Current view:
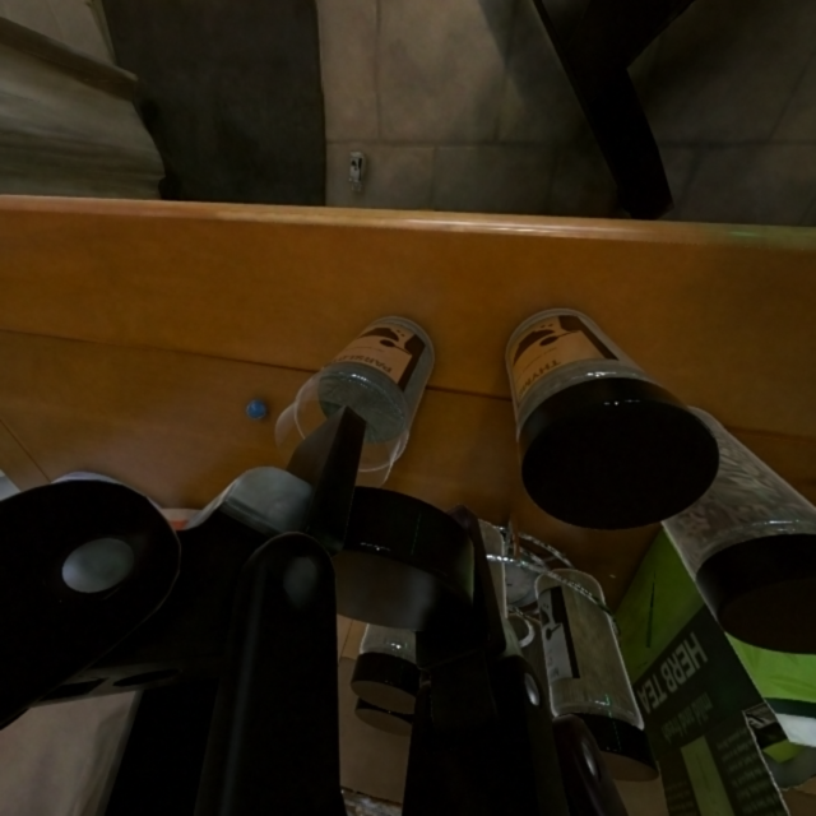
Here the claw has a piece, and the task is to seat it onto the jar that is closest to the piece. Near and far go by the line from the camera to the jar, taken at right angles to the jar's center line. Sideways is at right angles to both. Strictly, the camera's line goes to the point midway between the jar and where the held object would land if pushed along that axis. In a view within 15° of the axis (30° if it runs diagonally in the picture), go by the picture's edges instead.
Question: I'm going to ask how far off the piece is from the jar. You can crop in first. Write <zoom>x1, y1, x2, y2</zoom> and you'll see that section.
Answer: <zoom>190, 300, 640, 750</zoom>
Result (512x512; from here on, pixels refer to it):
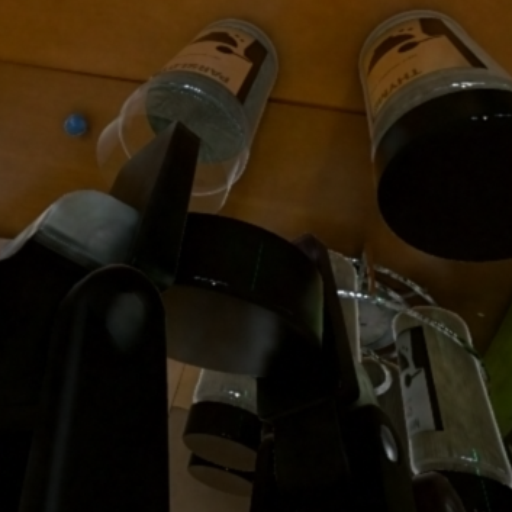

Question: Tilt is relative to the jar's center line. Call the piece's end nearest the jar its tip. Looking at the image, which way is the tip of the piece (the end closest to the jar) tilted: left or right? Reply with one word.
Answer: left

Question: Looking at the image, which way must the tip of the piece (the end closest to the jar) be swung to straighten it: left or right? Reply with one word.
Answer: right

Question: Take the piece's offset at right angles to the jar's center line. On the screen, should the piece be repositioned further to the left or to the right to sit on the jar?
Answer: It should be repositioned further to the left.

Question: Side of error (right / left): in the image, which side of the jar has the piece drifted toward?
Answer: Right

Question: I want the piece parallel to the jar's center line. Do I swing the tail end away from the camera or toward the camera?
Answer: toward

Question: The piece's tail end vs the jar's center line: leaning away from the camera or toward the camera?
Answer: away

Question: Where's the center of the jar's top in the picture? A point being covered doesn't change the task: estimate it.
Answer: (179,146)

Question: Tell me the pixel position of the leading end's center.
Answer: (219,273)

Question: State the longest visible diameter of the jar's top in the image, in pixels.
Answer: 137

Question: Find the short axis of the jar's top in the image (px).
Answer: 102

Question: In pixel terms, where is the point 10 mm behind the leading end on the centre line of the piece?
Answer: (207,322)

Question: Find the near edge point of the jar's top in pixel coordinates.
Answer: (200,92)

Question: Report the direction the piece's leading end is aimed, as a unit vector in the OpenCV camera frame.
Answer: [0.17, -0.63, 0.76]

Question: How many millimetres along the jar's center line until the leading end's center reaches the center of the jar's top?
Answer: 39 mm

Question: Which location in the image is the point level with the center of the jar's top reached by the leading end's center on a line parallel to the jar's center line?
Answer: (254,165)

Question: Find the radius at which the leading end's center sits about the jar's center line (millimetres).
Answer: 25
